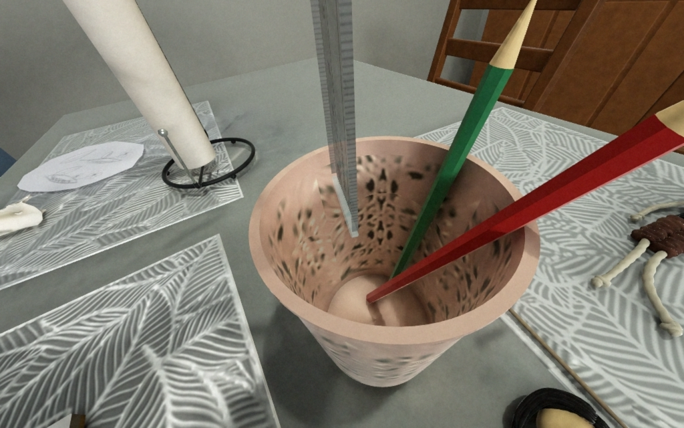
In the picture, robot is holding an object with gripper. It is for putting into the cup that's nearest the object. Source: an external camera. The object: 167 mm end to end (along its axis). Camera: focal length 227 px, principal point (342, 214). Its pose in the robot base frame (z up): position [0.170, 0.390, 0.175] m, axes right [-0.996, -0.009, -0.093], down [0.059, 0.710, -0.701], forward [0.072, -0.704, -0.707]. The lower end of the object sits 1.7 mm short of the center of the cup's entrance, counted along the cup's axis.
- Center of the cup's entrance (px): (380, 198)
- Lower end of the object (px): (343, 207)
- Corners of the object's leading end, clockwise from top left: (332, 183), (337, 182), (358, 239), (352, 240)
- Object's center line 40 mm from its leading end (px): (331, 72)
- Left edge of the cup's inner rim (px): (264, 203)
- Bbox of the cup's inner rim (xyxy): [260, 139, 523, 326]
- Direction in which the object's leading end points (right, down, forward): [0.07, 0.70, 0.71]
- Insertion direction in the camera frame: [0.09, 0.70, 0.71]
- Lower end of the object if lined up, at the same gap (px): (381, 194)
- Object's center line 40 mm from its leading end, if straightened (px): (327, 72)
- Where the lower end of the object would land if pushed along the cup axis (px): (344, 211)
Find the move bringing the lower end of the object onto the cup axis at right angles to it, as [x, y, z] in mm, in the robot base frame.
[-13.0, -5.4, 0.0]
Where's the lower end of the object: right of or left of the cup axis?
Left
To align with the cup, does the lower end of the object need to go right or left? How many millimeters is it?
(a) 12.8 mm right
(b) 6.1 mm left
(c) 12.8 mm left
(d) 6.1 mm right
a
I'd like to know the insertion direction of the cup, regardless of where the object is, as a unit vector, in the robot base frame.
[0.00, 0.00, -1.00]
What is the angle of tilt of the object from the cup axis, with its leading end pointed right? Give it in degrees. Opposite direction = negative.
-1
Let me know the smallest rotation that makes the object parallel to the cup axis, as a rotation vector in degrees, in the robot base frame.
[0, 1, 0]
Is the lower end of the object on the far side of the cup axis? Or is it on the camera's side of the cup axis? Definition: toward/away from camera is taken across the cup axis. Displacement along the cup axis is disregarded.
Camera's side
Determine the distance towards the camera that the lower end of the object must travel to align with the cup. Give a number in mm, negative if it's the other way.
-5.8
